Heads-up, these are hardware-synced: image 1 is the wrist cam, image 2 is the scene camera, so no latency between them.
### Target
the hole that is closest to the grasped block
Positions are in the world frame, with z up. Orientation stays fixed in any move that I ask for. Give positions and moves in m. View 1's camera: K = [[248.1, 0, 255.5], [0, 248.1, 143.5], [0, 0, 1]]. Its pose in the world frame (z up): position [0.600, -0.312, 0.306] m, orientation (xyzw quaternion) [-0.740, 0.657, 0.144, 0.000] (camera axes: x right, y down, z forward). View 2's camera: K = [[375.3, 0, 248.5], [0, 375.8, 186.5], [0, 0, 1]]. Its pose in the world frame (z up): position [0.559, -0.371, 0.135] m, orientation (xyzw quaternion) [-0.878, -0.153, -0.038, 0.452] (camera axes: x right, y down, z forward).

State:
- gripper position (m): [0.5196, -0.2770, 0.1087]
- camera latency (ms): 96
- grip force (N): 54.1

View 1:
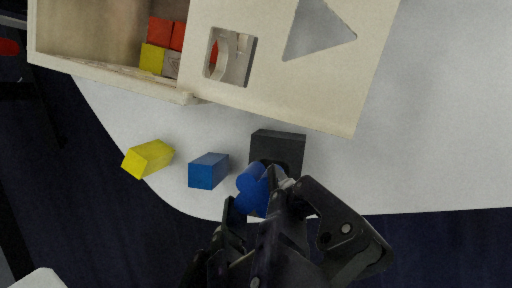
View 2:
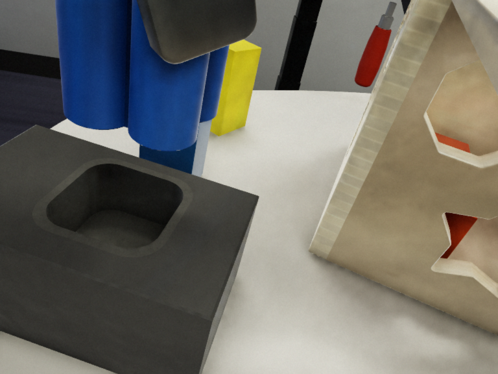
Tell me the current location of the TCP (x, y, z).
[0.5196, -0.2770, 0.1087]
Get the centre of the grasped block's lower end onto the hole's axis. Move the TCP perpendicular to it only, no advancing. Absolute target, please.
[0.5123, -0.2786, 0.1087]
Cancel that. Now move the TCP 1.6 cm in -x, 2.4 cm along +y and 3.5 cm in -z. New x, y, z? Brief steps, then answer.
Now at [0.5196, -0.2770, 0.1087]
Move by [-0.0160, 0.0240, -0.0350]
x: 0.5196 - 0.0160 = 0.5036
y: -0.2770 + 0.0240 = -0.2530
z: 0.1087 - 0.0350 = 0.0737
So: [0.5036, -0.2530, 0.0737]
